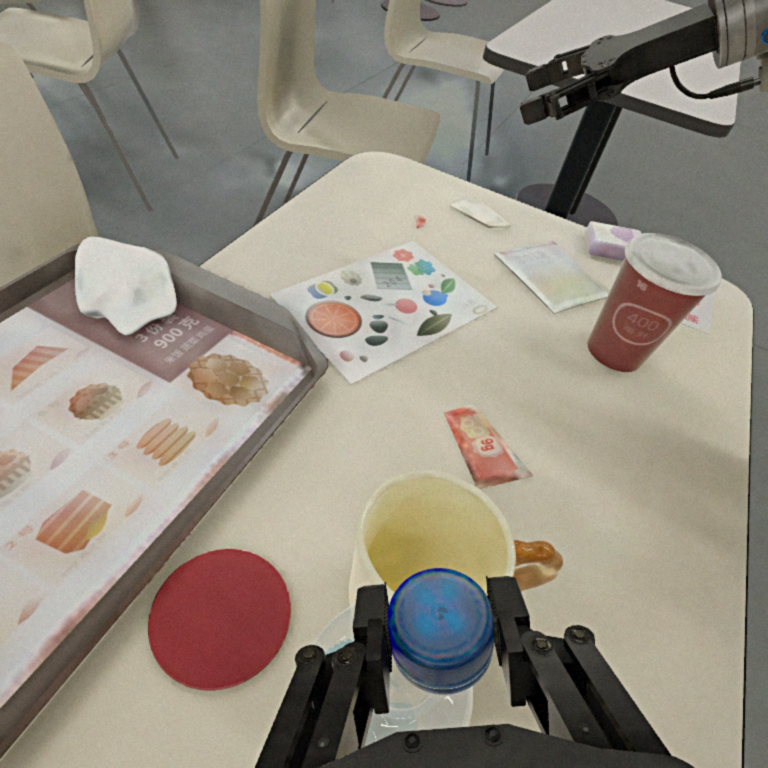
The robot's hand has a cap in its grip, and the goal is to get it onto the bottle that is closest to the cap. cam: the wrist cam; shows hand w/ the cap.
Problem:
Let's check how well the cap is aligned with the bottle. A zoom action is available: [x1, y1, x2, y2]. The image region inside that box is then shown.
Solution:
[360, 550, 570, 760]
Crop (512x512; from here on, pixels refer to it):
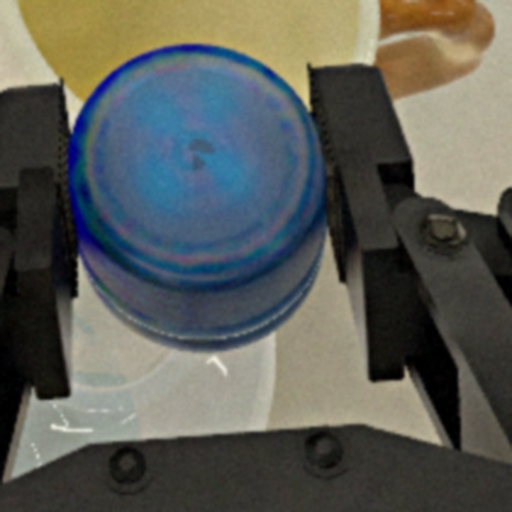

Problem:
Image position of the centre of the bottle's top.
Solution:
(121, 244)

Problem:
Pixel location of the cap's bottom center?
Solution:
(198, 222)

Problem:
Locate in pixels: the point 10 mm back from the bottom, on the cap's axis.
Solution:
(196, 182)

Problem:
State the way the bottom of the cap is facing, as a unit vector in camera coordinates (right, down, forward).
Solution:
[0.10, 0.78, 0.62]

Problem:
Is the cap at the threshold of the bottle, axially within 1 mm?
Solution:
No

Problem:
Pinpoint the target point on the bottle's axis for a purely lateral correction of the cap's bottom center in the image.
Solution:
(136, 220)

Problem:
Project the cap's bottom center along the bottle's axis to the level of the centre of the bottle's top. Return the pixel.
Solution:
(180, 247)

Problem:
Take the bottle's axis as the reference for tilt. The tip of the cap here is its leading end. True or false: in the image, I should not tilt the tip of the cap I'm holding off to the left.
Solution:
False

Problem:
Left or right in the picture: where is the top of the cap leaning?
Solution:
Left

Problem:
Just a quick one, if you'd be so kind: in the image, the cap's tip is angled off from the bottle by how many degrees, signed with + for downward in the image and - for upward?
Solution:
+10°

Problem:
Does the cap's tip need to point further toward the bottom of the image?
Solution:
No
